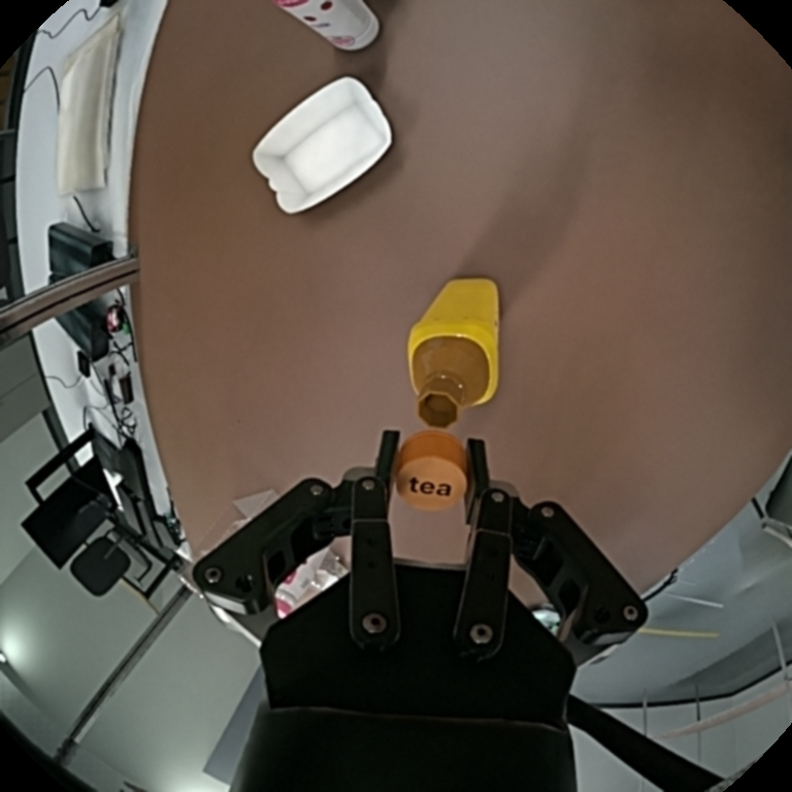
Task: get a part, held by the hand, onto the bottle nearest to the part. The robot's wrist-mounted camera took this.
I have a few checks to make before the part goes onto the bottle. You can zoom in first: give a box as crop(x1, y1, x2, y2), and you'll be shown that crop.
crop(380, 360, 550, 530)
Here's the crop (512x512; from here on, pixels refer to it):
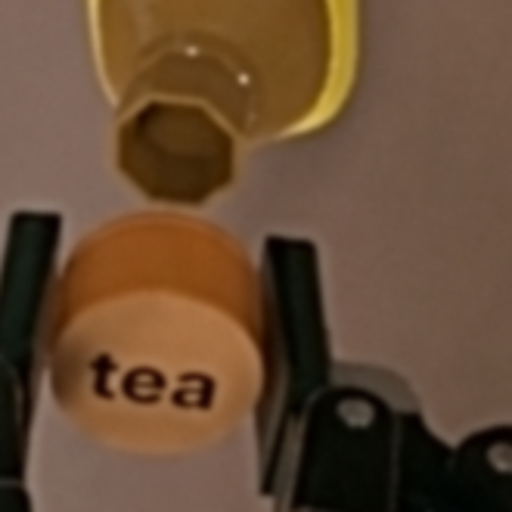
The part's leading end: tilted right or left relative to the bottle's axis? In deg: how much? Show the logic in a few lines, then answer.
Leading end at [159, 290]
20 mm back along its center line: [155, 376]
If it were straight, that would be at [131, 379]
The difference has a component of 21.2 px right
At about 7.08 px/mm, that's 21.2 / 7.08 = 3.0 mm
Its tail end leans asin(3.0 / 20) = 9° that way, so its leading end points left
Final answer: 9 degrees left
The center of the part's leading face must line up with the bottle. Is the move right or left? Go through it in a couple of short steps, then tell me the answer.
Leading end at [159, 290], bottle at [175, 153]
Gap along the axis ≈ 35.7 mm
Pushed straight on, it lands at [197, 167]
Its miss has a component of 24.7 px right
Scale that way ≈ 5.48 px/mm
Offset = 24.7 / 5.48 = 4.5 mm
Final answer: left
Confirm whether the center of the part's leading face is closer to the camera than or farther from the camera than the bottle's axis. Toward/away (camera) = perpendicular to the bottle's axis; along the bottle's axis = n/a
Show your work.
Leading end at [159, 290], bottle at [175, 153]
Gap along the axis ≈ 35.7 mm
Pushed straight on, it lands at [197, 167]
Its miss has a component of 6.5 px farther from the camera
Scale that way ≈ 4.55 px/mm
Offset = 6.5 / 4.55 = 1.4 mm
Final answer: farther
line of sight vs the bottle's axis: 34 degrees
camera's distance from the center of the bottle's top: 19.4 cm
